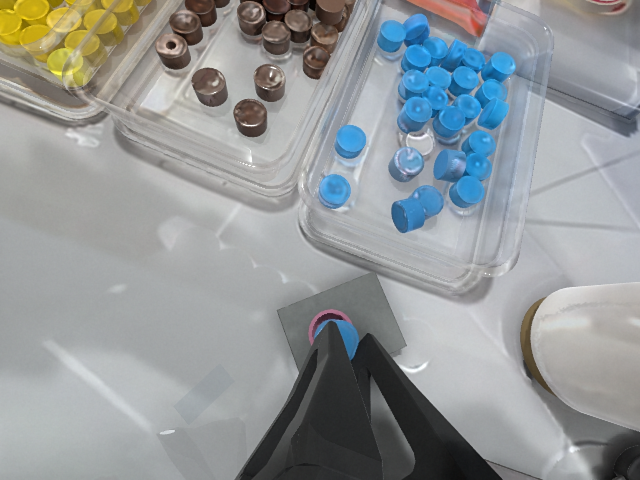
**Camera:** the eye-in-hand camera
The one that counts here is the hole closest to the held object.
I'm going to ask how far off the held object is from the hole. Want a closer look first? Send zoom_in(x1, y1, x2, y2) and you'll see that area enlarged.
zoom_in(290, 310, 390, 410)
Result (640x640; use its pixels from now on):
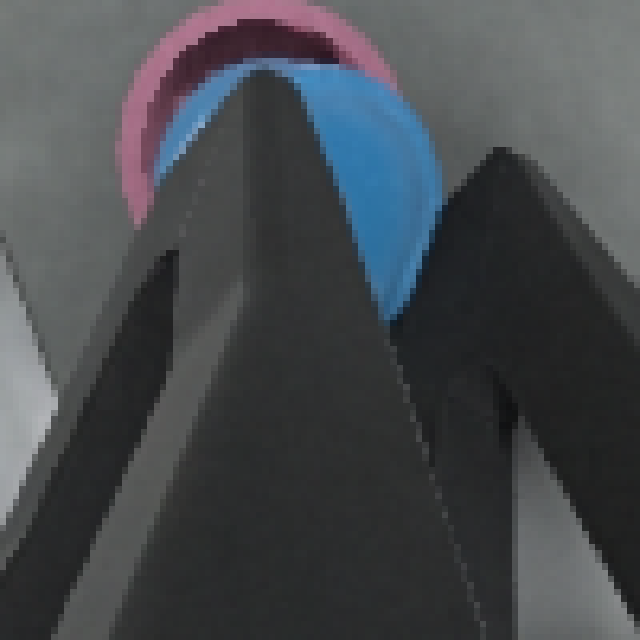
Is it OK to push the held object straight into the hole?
No. Tilt the held object's rear end 16 degrees left and 3 degrees up in the image, pivoting on its leading end. Shift the held object 0.8 mm right and 2.5 mm up in the image. Then slide it straight in.
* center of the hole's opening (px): [266, 147]
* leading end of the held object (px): [262, 183]
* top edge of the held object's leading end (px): [264, 56]
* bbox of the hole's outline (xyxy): [141, 18, 388, 280]
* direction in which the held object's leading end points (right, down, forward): [-0.39, 0.16, 0.91]
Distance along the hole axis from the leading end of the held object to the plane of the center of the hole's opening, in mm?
Can't tell exactly when looking along the axis: about 0 to 6 mm. A look from the side would help.
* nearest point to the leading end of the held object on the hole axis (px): [272, 150]
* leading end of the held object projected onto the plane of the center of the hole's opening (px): [256, 180]
